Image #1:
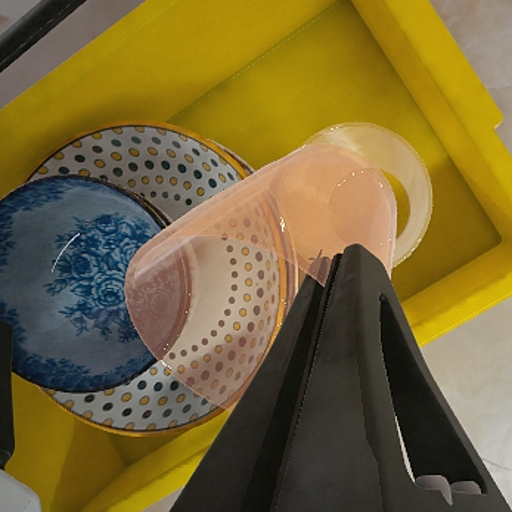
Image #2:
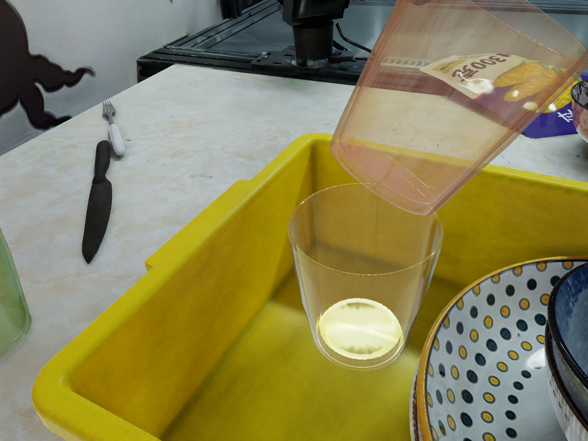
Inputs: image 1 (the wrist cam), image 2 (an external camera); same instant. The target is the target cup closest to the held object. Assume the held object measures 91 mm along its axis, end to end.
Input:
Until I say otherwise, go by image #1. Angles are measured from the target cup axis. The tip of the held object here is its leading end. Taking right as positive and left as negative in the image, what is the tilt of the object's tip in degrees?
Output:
9.4°
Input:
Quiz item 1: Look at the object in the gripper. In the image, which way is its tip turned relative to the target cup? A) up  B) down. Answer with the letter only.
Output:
A
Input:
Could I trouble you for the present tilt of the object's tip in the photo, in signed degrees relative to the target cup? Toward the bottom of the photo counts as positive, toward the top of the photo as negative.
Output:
-32.4°
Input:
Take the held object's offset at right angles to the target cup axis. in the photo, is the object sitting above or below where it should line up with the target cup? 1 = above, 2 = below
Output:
2
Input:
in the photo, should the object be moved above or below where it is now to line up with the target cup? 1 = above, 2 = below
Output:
1
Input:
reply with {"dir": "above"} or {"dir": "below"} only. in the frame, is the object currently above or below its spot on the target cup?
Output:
{"dir": "below"}
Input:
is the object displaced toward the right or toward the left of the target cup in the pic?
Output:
toward the left
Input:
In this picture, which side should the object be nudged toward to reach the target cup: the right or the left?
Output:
It should be nudged toward the right.
